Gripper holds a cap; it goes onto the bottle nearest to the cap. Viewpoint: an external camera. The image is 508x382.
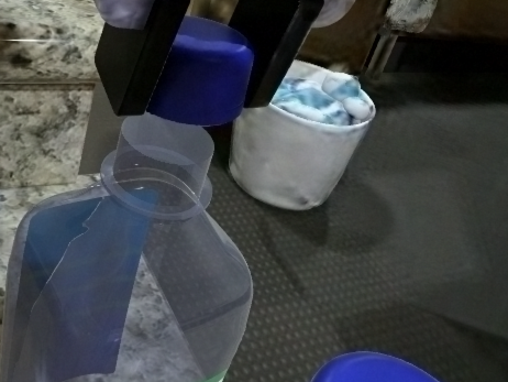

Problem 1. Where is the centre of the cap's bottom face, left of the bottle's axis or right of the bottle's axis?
right

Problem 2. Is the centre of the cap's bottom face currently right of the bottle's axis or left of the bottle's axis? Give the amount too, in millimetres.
1 mm right

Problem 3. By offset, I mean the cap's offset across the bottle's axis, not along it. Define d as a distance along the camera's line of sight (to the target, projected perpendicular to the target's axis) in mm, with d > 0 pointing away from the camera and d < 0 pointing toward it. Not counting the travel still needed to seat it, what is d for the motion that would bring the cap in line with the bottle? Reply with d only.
-2

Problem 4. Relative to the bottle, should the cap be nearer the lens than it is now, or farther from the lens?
Nearer

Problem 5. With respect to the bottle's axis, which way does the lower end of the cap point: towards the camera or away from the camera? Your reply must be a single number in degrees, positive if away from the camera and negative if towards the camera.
-2.0

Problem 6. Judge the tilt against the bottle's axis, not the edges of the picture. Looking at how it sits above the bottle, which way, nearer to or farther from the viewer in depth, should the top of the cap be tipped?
Toward the viewer

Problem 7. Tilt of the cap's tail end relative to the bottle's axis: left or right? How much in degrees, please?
3.5° left

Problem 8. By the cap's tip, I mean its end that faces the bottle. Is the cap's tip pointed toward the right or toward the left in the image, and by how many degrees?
Toward the right, 3.5°
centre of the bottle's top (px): [168, 135]
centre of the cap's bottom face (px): [184, 97]
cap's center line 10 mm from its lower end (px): [191, 62]
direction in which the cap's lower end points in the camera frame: [-0.17, 0.88, 0.43]
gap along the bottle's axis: 12 mm
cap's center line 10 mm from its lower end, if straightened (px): [193, 64]
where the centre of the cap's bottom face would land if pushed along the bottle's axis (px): [174, 134]
